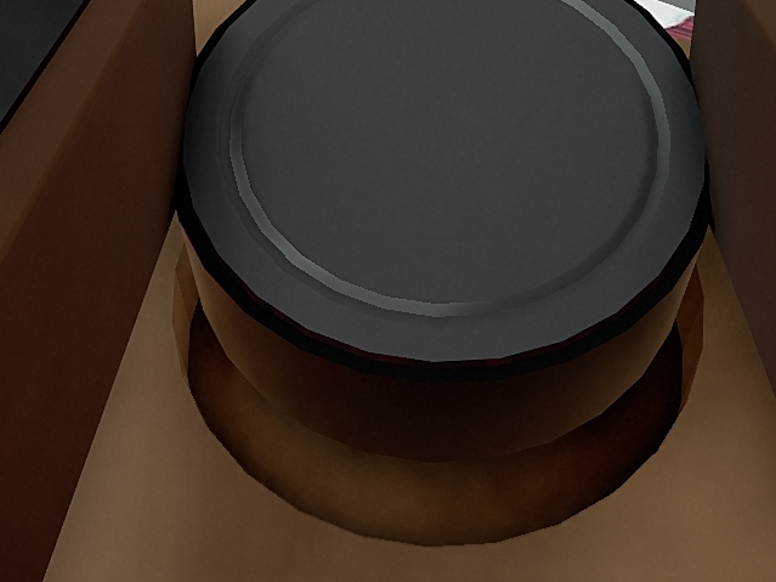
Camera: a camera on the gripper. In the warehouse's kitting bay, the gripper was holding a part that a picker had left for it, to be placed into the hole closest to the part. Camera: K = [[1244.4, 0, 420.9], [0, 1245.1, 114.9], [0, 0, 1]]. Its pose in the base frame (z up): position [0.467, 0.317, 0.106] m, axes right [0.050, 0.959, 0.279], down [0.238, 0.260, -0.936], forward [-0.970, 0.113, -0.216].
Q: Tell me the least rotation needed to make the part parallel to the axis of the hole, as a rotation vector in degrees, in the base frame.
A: [0, -1, 0]

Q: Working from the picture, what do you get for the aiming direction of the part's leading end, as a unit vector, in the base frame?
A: [-0.63, 0.24, -0.74]

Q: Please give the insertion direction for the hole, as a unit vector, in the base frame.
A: [-0.61, 0.23, -0.75]

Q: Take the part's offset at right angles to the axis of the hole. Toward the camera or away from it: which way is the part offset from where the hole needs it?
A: Away

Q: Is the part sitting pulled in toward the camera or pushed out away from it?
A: Pushed out away from the camera, 1.6 mm.
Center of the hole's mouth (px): [438, 282]
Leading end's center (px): [439, 240]
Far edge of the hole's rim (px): [449, 79]
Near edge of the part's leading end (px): [427, 471]
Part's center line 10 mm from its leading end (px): [442, 160]
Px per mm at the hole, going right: 13.7
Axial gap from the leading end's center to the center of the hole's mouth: 3.1 mm
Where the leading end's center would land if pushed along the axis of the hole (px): [438, 263]
